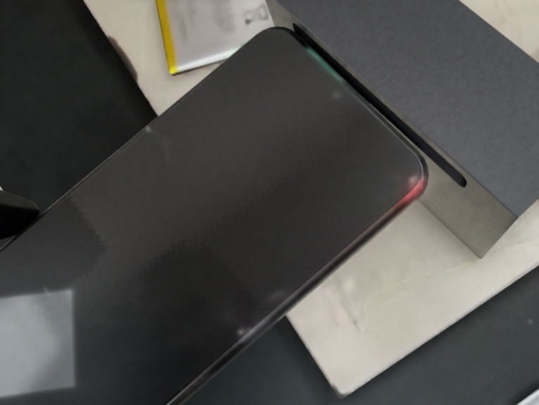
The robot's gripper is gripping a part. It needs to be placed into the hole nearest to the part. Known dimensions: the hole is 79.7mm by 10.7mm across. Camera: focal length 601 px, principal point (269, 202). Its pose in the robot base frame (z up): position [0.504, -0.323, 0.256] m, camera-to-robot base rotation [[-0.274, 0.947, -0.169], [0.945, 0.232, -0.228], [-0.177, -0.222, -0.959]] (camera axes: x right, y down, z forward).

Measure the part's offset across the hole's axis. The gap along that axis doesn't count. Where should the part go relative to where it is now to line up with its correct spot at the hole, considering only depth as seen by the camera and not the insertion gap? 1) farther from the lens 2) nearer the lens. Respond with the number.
1
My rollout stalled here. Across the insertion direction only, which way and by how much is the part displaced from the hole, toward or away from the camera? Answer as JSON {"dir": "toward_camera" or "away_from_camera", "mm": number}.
{"dir": "toward_camera", "mm": 1.9}
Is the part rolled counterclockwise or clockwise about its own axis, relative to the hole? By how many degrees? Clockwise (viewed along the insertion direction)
Counterclockwise, 0.7°
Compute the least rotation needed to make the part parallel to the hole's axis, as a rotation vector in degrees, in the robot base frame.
[1, 2, 2]
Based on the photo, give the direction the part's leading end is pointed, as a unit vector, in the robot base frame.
[-0.83, 0.56, -0.04]
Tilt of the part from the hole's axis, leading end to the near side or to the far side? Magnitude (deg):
Far side, 1.5°
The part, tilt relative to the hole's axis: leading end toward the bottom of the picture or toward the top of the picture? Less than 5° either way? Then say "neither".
neither
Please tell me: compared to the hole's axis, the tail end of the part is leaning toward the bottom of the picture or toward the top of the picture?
Up
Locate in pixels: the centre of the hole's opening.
(374, 101)
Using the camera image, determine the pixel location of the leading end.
(356, 93)
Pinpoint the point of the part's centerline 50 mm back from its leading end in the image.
(238, 193)
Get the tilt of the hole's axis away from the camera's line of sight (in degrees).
75.1°
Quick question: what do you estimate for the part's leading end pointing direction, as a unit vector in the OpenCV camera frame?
[0.76, -0.65, 0.05]
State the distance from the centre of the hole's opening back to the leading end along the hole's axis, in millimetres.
3.1 mm
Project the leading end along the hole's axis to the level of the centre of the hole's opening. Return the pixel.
(363, 86)
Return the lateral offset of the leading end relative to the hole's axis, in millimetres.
6.3 mm
